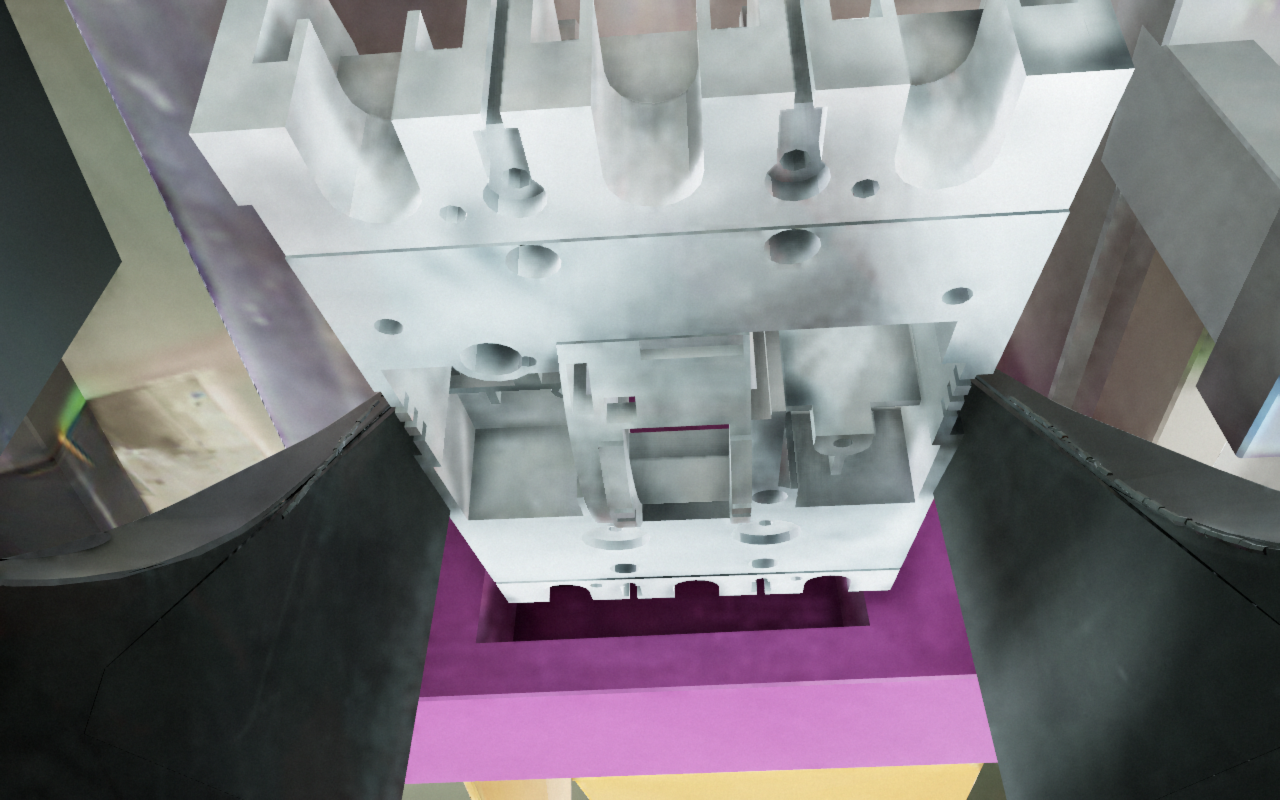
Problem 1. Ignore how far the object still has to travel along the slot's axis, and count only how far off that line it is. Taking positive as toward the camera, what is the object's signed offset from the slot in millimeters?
-2.9 mm
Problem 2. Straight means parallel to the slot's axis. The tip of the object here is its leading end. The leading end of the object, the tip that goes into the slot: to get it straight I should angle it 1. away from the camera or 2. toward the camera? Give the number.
2
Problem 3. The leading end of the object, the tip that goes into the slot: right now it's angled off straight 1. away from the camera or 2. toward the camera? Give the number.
1
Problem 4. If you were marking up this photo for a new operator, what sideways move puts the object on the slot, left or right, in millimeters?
Left, 6.0 mm
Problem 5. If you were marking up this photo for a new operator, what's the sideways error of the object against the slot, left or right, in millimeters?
Right, 6.0 mm
